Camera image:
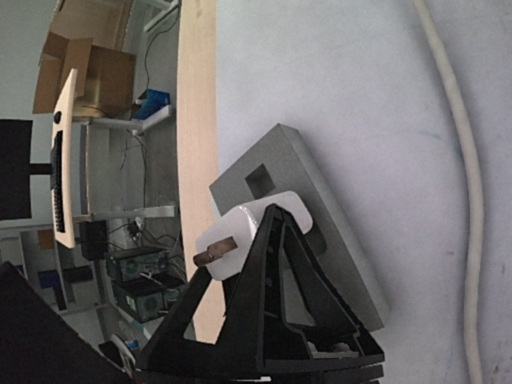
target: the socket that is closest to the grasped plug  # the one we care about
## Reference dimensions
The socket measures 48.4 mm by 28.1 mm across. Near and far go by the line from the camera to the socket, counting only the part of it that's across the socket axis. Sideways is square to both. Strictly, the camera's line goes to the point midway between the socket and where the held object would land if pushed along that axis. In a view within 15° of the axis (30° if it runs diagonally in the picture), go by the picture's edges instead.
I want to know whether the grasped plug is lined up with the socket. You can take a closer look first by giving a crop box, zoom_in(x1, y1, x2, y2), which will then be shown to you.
zoom_in(140, 110, 360, 330)
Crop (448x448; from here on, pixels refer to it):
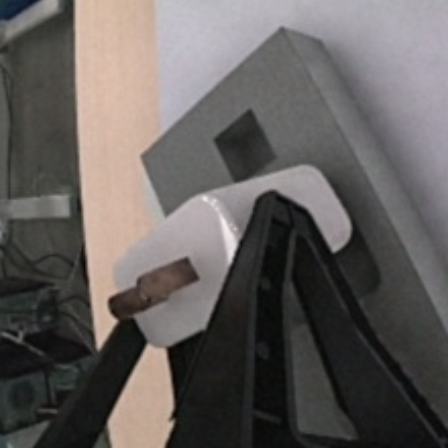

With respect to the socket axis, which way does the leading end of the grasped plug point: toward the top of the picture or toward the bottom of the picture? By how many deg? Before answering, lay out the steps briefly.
Leading end at [282, 231]
50 mm back along its center line: [173, 280]
If it were straight, that would be at [165, 258]
The difference has a component of 23.5 px toward the bottom of the picture
At about 4.18 px/mm, that's 23.5 / 4.18 = 5.6 mm
Its rear end leans asin(5.6 / 50) = 6° that way, so its leading end points toward the top of the picture
So: Up, 6 deg

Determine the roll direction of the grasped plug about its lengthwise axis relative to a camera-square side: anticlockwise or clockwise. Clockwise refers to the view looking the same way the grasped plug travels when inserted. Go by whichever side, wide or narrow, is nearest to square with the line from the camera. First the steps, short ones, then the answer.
Across its leading end, its midline runs from [261, 195] to [303, 268]
Square to the camera, that would run from [264, 193] to [299, 269]
So it's rolled about 6° anticlockwise
So: Anticlockwise

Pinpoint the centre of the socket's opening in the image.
[307, 277]

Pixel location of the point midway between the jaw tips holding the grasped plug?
[213, 255]

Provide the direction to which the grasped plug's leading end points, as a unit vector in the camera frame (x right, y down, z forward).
[0.59, -0.14, 0.80]

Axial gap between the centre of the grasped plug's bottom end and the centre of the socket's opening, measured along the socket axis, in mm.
5.8 mm

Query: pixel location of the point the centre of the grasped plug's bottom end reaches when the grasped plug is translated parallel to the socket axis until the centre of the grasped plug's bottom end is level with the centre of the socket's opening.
[292, 229]
